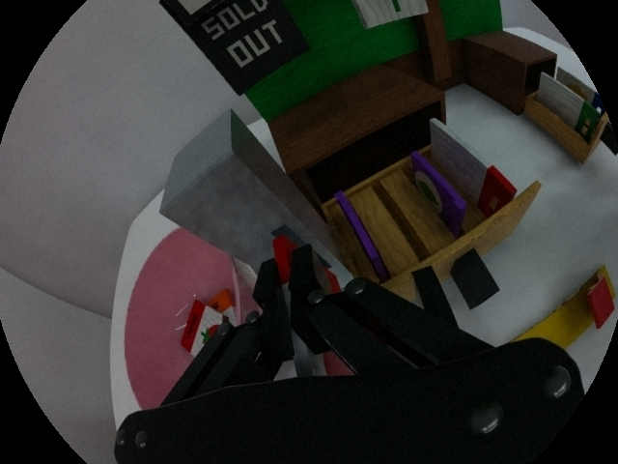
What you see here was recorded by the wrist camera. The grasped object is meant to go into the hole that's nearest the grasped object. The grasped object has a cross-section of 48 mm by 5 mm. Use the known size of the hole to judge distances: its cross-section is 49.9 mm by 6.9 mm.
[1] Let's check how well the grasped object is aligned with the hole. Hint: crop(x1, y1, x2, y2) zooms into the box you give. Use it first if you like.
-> crop(180, 190, 400, 410)
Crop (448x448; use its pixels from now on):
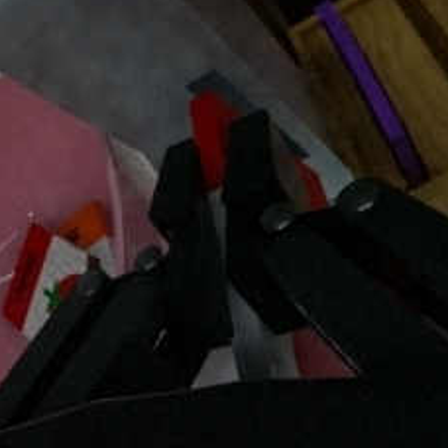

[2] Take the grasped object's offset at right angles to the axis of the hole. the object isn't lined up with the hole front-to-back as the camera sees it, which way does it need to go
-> back, away from the camera

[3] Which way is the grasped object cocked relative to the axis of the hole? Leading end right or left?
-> right

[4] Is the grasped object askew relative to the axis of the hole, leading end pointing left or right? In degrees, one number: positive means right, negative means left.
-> 4

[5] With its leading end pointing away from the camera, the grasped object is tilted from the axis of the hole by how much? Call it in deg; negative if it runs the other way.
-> 2

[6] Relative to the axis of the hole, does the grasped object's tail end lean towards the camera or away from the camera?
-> towards

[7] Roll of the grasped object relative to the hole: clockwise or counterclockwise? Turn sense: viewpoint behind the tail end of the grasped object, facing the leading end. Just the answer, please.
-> counterclockwise

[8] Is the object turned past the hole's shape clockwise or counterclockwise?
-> counterclockwise
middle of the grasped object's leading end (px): [265, 144]
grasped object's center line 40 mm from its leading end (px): [314, 327]
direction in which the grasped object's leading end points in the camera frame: [-0.22, -0.75, 0.62]
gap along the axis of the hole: 5.4 mm
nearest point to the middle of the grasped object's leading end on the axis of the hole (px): [266, 148]
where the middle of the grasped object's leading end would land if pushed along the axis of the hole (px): [258, 124]
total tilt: 5°
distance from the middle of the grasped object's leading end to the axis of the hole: 1.6 mm
